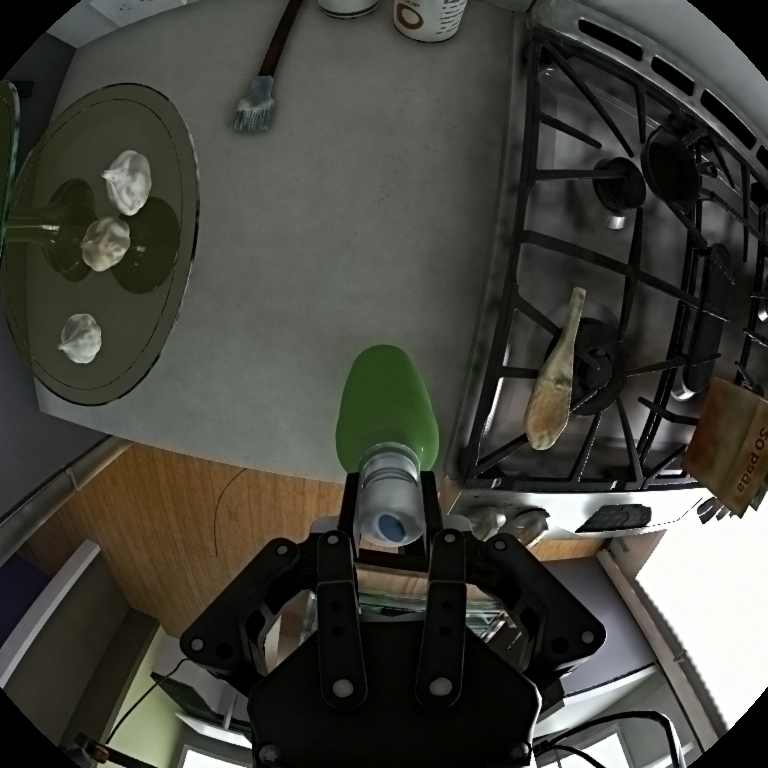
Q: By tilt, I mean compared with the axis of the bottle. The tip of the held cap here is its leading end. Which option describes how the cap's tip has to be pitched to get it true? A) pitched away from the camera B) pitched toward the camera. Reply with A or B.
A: A
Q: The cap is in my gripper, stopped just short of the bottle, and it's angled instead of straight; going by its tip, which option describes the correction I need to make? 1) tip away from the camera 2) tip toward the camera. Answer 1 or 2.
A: 1
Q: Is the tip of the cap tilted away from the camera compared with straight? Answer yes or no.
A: no
